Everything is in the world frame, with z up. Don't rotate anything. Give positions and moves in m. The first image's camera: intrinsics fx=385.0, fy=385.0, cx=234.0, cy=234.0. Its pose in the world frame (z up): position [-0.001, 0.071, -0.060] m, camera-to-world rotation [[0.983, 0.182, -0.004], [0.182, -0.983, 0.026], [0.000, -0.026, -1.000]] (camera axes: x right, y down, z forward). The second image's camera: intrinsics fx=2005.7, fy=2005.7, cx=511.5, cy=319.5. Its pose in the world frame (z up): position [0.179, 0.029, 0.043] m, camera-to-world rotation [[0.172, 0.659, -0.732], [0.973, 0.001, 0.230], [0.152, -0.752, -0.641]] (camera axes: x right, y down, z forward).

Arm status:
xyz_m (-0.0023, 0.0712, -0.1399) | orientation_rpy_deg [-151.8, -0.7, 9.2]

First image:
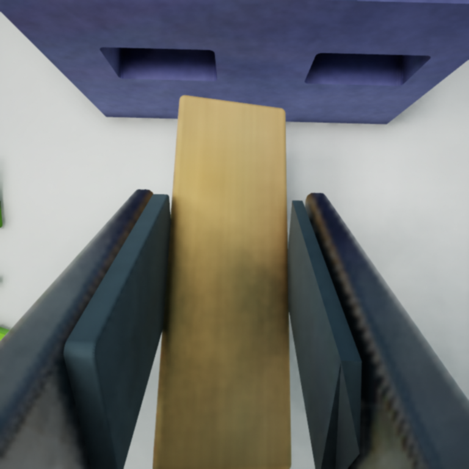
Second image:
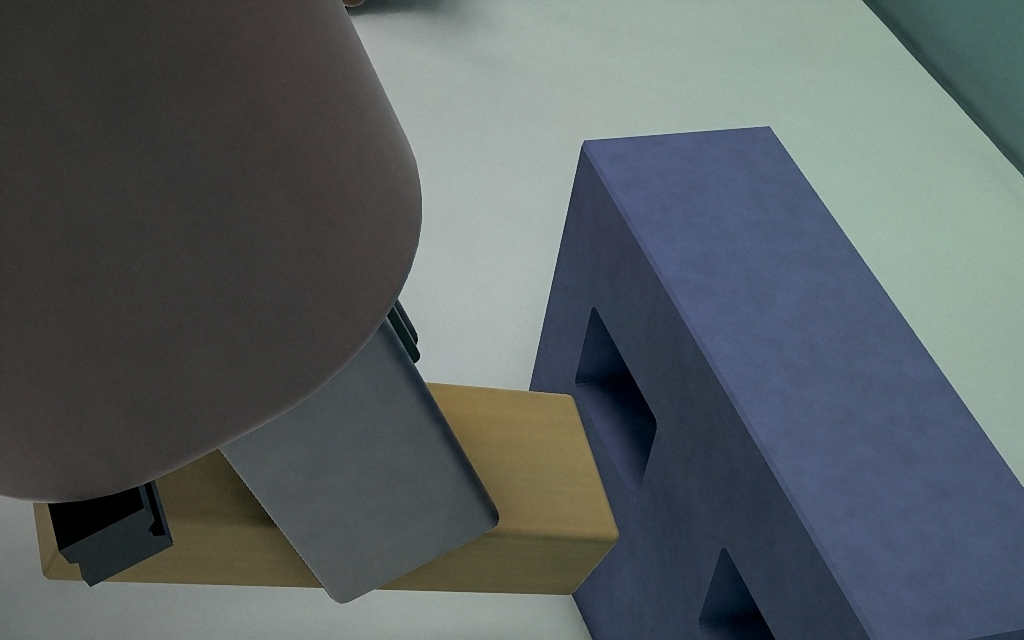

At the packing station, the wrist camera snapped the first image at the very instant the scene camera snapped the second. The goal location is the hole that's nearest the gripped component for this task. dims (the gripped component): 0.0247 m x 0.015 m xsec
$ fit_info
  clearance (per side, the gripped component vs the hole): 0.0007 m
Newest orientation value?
[-151.8, -0.7, 9.2]
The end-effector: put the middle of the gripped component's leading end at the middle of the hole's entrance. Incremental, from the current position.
(-0.0183, 0.0098, 0.0001)
